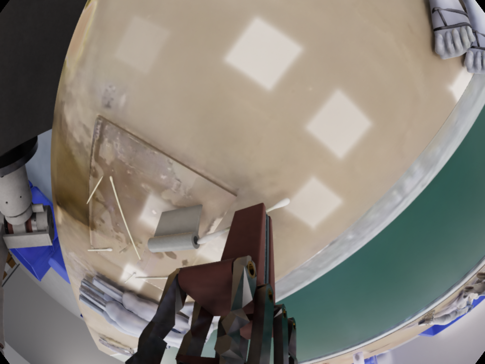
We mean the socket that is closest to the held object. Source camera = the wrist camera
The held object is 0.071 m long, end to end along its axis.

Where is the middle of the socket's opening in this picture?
(195, 240)

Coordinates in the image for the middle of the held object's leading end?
(197, 242)

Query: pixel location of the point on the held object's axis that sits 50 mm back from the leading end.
(261, 213)

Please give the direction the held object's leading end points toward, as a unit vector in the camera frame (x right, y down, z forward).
[-0.90, 0.44, 0.04]

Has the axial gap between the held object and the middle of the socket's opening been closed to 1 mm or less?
yes

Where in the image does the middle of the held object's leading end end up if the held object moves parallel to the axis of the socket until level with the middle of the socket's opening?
(196, 242)

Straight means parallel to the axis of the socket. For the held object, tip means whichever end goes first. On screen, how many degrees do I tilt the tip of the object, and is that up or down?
15°, up

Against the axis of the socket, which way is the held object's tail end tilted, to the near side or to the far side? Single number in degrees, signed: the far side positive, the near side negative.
7

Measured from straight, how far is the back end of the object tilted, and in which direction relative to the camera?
7°, away from the camera

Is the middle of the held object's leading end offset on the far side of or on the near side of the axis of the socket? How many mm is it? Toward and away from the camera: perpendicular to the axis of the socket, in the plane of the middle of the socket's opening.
far side, 0.8 mm
